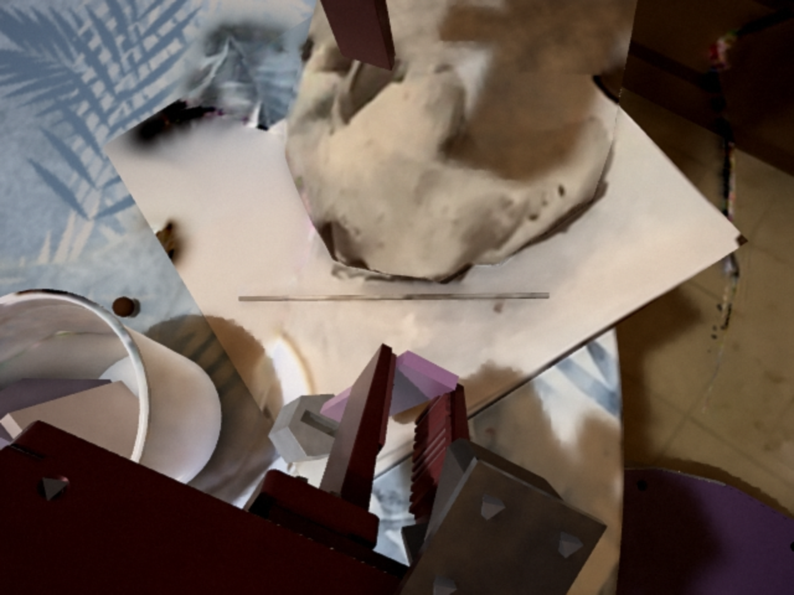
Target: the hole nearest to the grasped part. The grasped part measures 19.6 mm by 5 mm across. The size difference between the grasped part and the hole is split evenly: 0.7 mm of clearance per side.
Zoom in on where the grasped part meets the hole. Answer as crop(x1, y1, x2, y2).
crop(250, 370, 380, 500)
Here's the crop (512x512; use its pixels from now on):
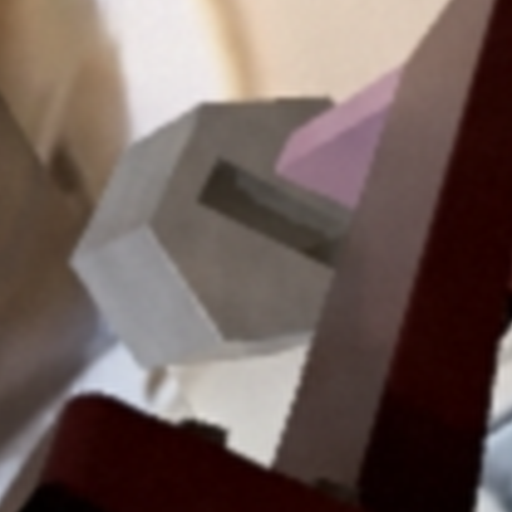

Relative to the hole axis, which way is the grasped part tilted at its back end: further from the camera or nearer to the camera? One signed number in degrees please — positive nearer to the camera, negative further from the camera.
5

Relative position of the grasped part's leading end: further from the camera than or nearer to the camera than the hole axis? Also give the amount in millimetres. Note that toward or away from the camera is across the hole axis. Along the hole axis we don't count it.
Further, 2.2 mm

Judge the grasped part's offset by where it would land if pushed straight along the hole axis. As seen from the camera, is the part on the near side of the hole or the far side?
far

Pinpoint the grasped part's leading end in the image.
(354, 187)

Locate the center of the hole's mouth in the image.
(278, 215)

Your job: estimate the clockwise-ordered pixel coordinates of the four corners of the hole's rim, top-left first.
(217, 156), (358, 228), (339, 273), (197, 201)

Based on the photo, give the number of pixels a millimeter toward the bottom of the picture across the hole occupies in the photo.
7.9

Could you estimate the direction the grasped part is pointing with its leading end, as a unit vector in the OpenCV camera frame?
[-0.38, 0.33, 0.87]

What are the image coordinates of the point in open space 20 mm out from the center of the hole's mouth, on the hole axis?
(336, 190)

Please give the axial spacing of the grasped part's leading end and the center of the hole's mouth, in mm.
20.3 mm

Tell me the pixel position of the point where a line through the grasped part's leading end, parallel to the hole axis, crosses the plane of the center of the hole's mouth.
(295, 212)

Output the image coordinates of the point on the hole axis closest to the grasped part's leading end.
(337, 189)
